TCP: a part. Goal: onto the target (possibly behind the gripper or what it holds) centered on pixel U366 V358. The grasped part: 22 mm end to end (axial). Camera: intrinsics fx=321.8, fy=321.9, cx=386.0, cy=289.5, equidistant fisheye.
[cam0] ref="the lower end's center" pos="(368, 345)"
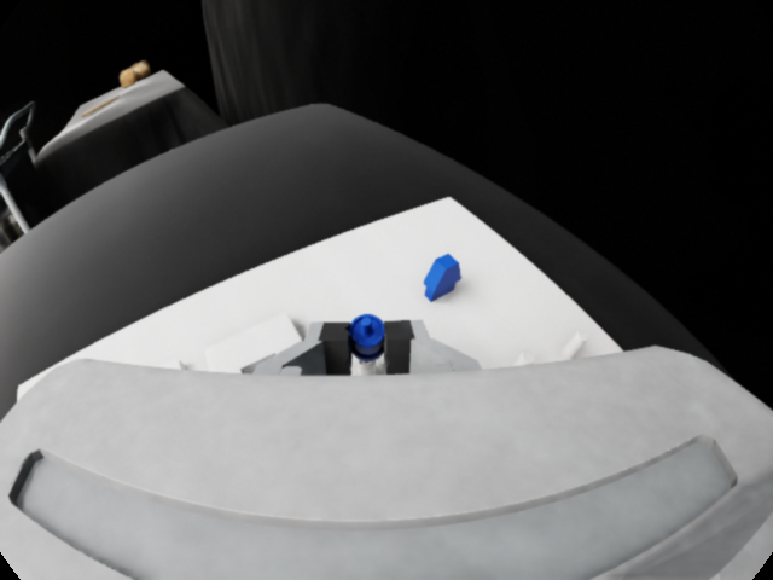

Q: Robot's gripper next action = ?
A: Swing the part's rear end 9 degrees farther from the camera, pivoting on its lower end. Move the part 0.7 mm left and 2.2 mm farther from the camera. Then guide it straight on.
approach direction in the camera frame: [-0.04, 0.65, 0.76]
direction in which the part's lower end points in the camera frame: [-0.03, 0.53, 0.85]
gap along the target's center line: 15.7 mm
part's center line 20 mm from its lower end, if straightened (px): (367, 315)
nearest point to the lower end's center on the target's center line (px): (366, 340)
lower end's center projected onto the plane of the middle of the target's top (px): (368, 363)
